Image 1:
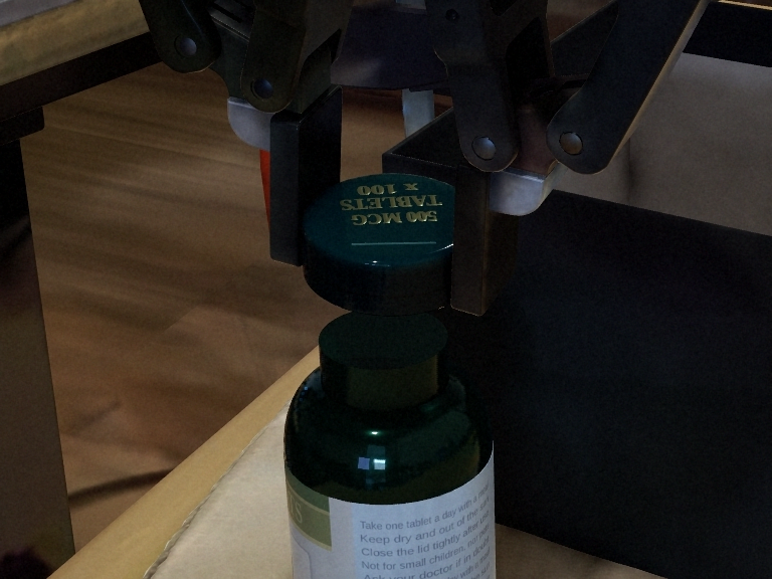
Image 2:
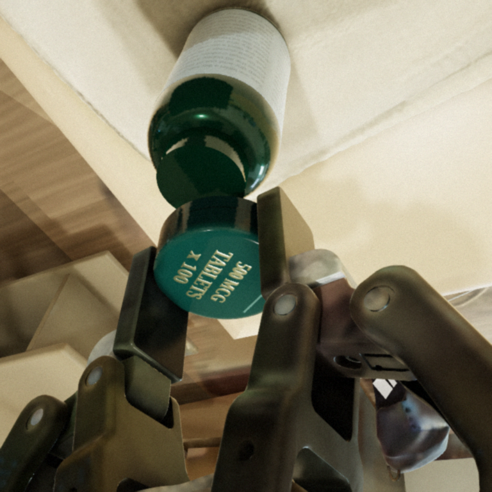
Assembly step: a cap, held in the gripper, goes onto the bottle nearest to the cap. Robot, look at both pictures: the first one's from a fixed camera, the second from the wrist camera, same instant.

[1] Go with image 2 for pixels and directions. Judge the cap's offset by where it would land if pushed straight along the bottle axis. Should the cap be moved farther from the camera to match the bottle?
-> No

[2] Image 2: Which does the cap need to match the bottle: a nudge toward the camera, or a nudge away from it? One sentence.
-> It needs a nudge toward the camera.

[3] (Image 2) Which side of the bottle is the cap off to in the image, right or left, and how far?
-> Right, 12.5 mm

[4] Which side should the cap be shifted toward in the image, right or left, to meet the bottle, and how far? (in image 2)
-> Left, 12.5 mm

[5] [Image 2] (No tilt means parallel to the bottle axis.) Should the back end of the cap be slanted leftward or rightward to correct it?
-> It should be slanted leftward.
